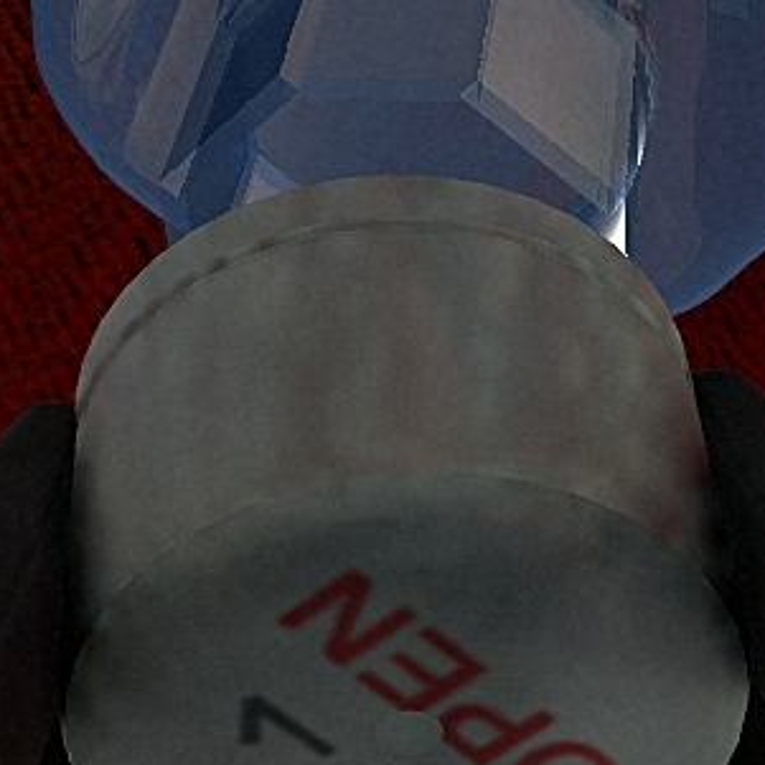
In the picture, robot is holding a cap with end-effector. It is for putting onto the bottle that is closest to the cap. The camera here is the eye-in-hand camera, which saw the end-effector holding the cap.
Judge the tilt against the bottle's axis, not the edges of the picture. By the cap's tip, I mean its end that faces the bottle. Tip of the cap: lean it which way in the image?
Right

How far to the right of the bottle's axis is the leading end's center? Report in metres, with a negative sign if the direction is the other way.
0.0010

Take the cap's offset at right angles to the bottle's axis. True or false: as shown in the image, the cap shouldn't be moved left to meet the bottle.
False

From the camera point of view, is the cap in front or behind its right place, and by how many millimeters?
Behind, 4.7 mm

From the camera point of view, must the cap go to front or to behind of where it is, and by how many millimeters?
To front, 4.7 mm

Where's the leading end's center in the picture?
[383, 411]

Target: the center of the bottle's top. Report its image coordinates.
[393, 267]

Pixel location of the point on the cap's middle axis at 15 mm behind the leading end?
[402, 648]

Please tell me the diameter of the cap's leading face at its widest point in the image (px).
611 px

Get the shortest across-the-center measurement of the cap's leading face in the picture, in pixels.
452 px

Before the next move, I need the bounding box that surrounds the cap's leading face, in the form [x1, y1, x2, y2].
[77, 169, 687, 622]

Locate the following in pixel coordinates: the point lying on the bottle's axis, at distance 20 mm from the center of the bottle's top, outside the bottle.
[333, 555]

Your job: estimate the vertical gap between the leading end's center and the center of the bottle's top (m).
0.0058 m

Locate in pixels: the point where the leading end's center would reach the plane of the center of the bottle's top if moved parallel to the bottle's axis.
[398, 335]

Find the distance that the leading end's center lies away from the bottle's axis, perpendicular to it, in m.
0.0048 m

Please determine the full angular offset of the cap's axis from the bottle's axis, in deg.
12°
